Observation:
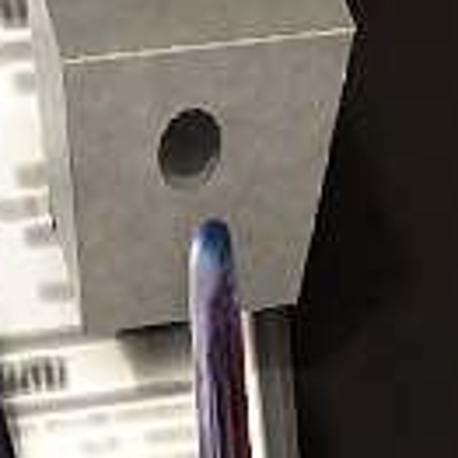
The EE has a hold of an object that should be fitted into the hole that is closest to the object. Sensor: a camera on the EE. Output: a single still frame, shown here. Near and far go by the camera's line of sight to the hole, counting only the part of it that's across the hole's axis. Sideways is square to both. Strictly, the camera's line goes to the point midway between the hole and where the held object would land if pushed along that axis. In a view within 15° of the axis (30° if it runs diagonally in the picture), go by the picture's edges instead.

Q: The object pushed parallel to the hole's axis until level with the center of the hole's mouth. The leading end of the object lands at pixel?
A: (188, 166)
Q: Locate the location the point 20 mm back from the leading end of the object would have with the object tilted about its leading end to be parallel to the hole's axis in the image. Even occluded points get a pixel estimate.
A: (237, 322)
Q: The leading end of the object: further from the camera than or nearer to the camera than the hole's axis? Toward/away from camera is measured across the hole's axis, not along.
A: further
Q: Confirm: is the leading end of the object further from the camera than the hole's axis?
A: yes
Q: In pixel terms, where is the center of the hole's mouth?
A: (190, 152)
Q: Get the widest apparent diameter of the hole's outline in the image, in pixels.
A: 86
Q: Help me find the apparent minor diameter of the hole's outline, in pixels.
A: 62
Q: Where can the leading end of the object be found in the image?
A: (211, 239)
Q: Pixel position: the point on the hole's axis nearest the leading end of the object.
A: (213, 225)
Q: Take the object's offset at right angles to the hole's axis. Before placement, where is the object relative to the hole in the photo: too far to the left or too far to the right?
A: It's too far to the left.
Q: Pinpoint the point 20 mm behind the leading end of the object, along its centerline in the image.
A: (217, 328)
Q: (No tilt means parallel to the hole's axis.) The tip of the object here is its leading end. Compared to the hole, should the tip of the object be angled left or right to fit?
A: Left.
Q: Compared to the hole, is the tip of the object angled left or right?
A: Right.
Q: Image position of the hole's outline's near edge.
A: (178, 114)
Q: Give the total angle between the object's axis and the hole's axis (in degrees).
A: 11.1
